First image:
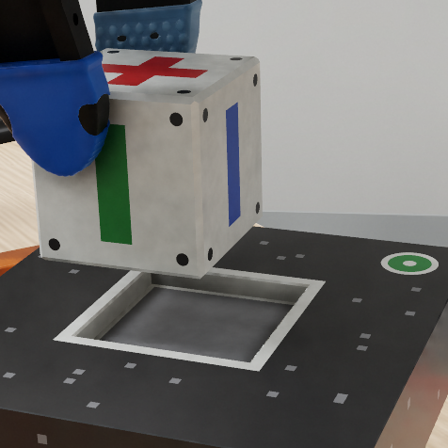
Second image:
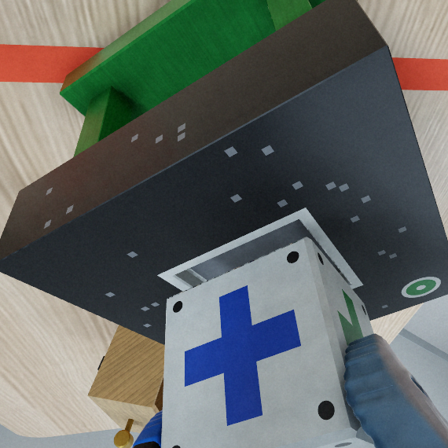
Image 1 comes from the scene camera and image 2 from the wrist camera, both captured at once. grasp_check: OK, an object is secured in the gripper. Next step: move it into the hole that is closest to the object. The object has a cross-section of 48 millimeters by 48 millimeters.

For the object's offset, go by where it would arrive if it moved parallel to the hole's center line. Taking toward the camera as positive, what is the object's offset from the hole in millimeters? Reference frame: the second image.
15.5 mm

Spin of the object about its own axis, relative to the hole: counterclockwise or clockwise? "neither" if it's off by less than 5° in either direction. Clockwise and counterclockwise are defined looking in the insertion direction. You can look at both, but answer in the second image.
neither

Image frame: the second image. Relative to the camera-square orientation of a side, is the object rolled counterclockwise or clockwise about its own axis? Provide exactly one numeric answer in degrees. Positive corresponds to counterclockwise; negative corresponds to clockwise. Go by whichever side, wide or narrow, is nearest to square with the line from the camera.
24

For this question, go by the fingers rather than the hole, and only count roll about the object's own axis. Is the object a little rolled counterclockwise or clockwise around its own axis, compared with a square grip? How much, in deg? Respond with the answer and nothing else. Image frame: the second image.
1° clockwise
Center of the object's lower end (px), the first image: (155, 239)
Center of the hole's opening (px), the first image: (195, 309)
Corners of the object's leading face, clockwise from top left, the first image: (37, 261), (114, 204), (264, 219), (203, 281)
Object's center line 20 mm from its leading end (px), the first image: (151, 171)
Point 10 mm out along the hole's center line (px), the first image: (193, 276)
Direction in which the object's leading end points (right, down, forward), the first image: [0.03, 0.92, 0.39]
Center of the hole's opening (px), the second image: (268, 280)
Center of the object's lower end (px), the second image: (271, 299)
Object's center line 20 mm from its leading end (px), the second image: (281, 359)
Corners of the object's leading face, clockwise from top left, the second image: (163, 296), (307, 232), (364, 301), (247, 344)
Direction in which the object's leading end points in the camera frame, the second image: [-0.14, -0.76, 0.64]
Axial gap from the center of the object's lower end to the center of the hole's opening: 16.7 mm
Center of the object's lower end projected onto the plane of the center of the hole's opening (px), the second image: (265, 257)
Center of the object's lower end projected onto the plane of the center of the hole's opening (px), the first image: (158, 294)
